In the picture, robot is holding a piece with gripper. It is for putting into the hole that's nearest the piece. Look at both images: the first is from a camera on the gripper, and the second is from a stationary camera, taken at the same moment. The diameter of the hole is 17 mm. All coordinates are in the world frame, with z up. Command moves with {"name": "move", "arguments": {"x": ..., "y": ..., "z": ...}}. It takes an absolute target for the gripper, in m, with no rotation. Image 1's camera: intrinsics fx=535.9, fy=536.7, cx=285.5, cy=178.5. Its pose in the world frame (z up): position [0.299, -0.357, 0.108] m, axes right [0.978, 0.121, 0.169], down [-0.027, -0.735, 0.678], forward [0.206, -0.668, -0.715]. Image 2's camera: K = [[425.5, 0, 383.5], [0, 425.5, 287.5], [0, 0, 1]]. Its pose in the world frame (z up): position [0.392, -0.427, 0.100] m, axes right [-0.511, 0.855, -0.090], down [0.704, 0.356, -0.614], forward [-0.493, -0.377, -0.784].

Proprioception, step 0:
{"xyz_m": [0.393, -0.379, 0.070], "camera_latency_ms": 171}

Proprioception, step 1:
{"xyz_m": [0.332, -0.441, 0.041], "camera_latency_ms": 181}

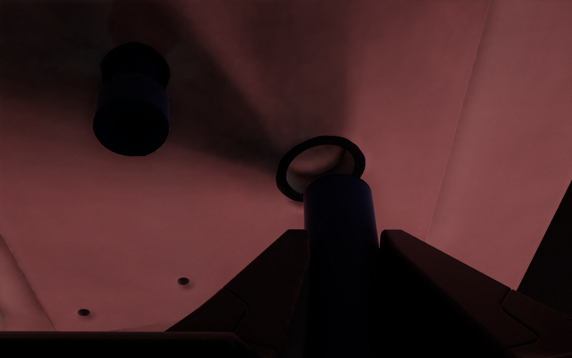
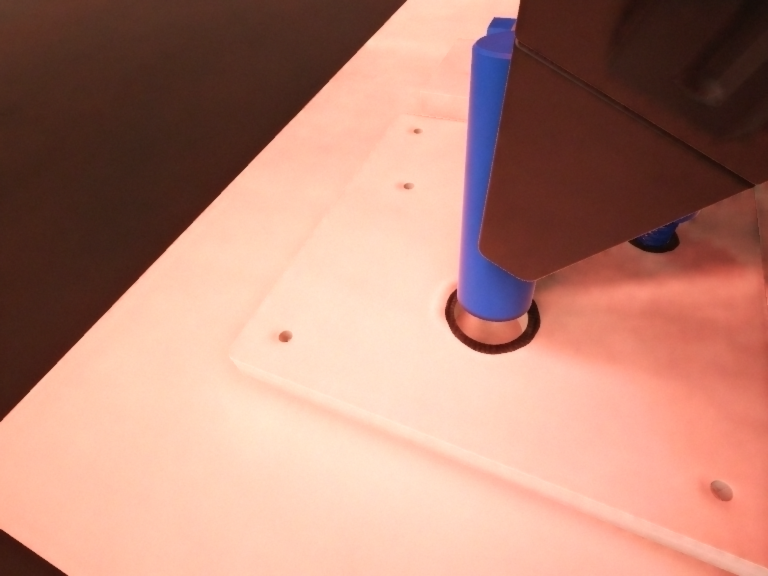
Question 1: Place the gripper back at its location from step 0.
{"name": "move", "arguments": {"x": 0.393, "y": -0.379, "z": 0.070}}
